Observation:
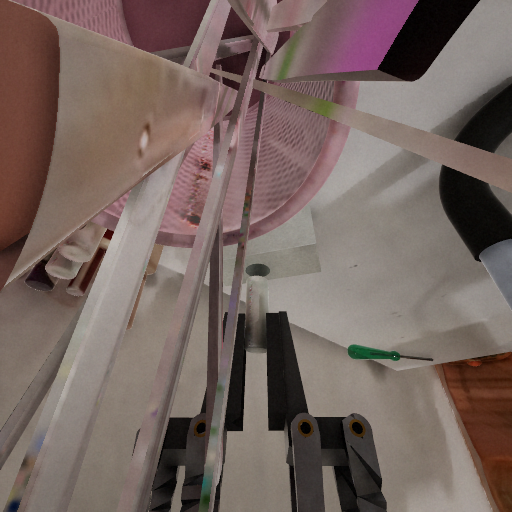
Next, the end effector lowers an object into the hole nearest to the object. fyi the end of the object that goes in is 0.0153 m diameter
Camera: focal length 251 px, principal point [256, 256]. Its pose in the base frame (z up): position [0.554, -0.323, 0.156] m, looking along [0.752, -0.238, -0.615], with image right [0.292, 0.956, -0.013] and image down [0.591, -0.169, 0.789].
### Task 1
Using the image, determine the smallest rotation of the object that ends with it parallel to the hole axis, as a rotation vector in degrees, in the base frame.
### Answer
[-1, -2, 0]
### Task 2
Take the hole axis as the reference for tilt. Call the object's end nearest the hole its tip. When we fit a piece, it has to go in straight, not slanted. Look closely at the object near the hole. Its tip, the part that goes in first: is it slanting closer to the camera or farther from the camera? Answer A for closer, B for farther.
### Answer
A
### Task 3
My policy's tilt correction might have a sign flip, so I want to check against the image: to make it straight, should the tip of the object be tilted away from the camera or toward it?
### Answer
The tip should be tilted away from the camera.
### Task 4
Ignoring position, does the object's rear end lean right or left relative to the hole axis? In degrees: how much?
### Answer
0°
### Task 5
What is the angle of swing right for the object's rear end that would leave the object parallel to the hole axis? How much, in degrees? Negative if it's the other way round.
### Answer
0
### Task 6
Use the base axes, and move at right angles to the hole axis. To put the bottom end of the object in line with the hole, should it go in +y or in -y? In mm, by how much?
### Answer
0 mm
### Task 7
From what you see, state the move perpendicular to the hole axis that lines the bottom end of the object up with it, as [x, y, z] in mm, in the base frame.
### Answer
[0.2, 0.2, 0.0]
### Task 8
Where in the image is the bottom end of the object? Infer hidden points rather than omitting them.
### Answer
[257, 279]
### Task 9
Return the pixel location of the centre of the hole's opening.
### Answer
[257, 270]
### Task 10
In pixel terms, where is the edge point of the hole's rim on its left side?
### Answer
[245, 270]
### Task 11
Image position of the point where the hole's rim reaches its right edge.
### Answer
[270, 270]
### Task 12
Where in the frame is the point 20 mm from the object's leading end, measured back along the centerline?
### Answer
[256, 306]
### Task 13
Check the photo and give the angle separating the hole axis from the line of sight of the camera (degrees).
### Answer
55°
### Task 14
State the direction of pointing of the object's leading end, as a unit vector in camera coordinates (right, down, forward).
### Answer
[0.02, -0.81, 0.58]
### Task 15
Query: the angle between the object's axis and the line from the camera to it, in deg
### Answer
60°
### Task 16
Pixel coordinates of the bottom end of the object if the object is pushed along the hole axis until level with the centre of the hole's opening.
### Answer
[257, 270]
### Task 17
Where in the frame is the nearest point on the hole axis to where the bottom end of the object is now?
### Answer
[257, 279]
